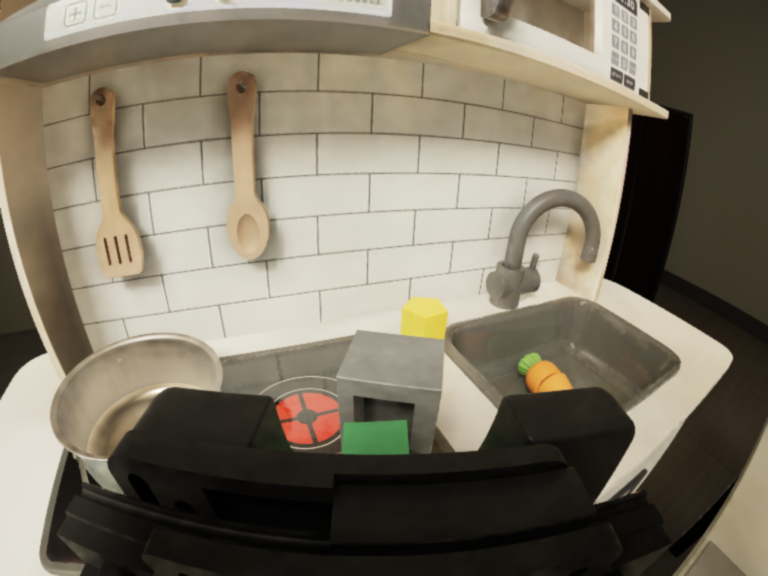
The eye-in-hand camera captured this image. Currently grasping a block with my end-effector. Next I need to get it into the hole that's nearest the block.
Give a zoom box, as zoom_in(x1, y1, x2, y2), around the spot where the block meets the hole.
zoom_in(310, 330, 460, 480)
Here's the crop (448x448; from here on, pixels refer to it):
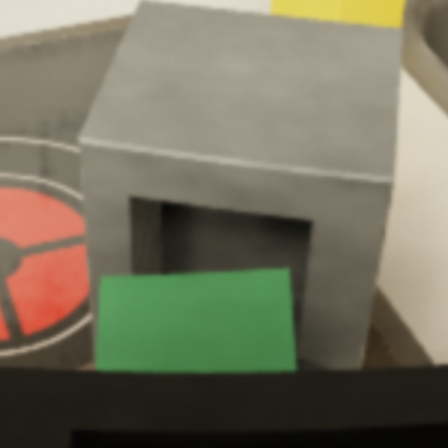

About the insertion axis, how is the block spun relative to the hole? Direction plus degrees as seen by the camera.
CCW 4.8°

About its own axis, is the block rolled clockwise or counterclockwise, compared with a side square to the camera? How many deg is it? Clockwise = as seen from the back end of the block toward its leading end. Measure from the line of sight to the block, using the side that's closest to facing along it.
4.4° counterclockwise

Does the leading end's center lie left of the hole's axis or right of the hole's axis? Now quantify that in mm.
0.2 mm left

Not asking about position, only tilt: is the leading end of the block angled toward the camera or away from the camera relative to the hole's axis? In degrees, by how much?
10.6° toward

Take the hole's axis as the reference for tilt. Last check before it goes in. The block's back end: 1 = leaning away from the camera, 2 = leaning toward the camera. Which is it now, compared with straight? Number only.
1

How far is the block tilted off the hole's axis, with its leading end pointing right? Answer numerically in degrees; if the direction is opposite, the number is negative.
-12.3

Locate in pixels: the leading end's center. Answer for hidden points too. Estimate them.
(205, 337)

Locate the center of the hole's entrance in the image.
(216, 298)

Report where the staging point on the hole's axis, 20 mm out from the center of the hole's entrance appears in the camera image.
(193, 394)

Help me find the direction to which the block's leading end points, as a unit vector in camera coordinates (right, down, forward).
[-0.02, -0.60, 0.80]

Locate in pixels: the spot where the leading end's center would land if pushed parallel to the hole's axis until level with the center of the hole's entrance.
(215, 297)

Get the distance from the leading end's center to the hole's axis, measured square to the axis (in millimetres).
0.3
